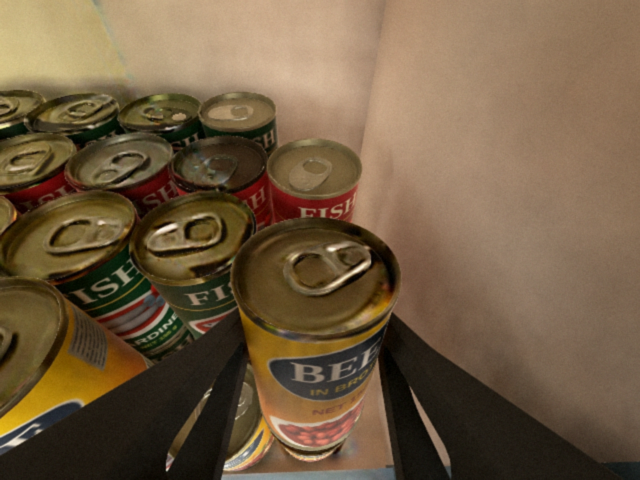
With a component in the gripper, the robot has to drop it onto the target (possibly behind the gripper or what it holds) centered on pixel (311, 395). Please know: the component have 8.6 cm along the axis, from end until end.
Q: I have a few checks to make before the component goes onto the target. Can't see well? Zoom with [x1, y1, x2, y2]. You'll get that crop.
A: [100, 150, 430, 480]
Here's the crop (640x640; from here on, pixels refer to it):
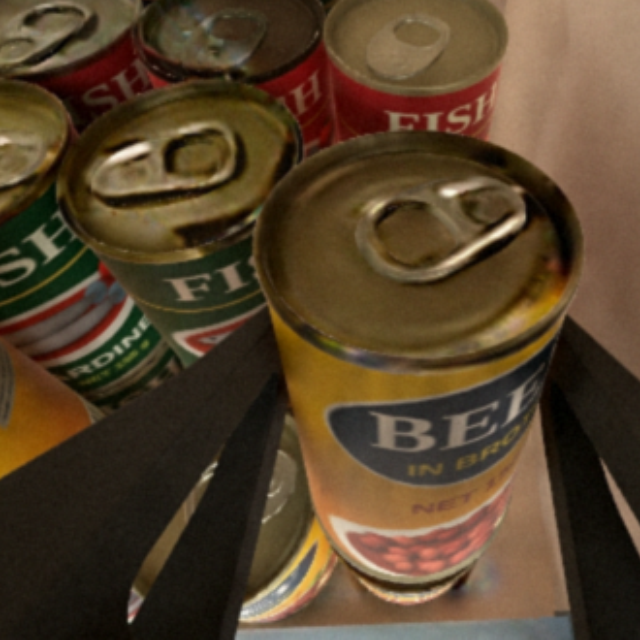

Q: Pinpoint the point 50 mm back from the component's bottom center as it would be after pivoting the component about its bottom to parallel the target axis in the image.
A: [414, 399]

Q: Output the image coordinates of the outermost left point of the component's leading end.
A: [309, 461]

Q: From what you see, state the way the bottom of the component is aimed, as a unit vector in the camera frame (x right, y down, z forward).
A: [-0.03, 0.78, 0.62]

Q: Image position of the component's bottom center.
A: [411, 462]

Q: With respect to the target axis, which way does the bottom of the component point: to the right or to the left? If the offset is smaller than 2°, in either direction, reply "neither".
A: neither

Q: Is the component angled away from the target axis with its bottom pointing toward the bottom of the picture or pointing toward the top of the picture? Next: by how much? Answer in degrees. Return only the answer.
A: Down, 11.8°

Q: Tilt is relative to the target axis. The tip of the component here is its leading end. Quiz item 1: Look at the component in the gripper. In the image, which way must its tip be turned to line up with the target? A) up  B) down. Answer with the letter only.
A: A

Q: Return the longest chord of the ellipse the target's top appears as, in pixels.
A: 214 px

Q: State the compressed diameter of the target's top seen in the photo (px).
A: 189 px

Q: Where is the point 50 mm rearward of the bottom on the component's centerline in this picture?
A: [415, 350]

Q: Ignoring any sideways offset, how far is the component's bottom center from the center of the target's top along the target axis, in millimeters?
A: Unclear when looking along the axis: about 7 to 26 mm. A look from the side would help.

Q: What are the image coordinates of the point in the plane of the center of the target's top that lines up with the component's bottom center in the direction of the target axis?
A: [411, 474]

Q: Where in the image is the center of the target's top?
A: [410, 475]

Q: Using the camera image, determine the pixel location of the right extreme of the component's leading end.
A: [512, 463]

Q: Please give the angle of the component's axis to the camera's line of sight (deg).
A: 24.1°
